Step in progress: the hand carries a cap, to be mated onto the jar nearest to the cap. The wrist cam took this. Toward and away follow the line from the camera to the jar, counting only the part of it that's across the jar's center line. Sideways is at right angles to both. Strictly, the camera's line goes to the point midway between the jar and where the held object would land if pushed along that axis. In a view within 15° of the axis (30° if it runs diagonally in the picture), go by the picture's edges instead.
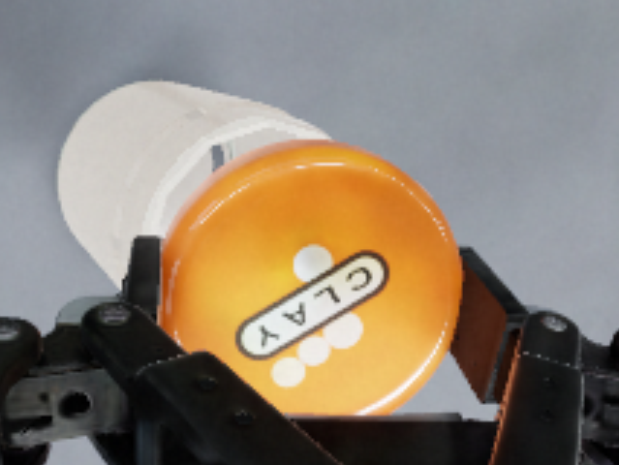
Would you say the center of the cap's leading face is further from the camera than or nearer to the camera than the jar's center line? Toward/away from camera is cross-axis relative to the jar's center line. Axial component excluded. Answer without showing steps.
Further

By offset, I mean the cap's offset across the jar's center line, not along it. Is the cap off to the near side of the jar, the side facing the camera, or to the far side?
far

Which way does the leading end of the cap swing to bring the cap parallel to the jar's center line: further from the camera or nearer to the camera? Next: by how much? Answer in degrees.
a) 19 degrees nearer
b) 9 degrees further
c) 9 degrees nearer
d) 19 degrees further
a

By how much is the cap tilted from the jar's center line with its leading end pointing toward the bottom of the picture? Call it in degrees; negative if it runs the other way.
-11

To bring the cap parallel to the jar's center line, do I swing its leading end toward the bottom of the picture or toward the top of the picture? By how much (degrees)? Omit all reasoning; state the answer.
11 degrees down

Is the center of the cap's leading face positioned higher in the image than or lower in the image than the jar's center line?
Lower

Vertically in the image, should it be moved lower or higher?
Higher

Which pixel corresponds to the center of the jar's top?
(262, 245)

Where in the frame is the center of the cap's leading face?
(306, 287)

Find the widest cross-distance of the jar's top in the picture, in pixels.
246

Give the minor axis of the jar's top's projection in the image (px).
203

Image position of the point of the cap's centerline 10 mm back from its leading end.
(313, 303)

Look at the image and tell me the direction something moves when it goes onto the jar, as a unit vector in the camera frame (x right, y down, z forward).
[-0.34, -0.35, 0.87]

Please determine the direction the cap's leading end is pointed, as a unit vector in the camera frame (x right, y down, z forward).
[0.04, -0.36, 0.93]

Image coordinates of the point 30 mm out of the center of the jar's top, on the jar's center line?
(326, 285)

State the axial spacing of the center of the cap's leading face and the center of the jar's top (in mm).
19

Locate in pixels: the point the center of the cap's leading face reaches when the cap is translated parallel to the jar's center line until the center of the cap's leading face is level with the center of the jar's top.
(268, 262)

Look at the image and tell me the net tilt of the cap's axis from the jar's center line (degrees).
22
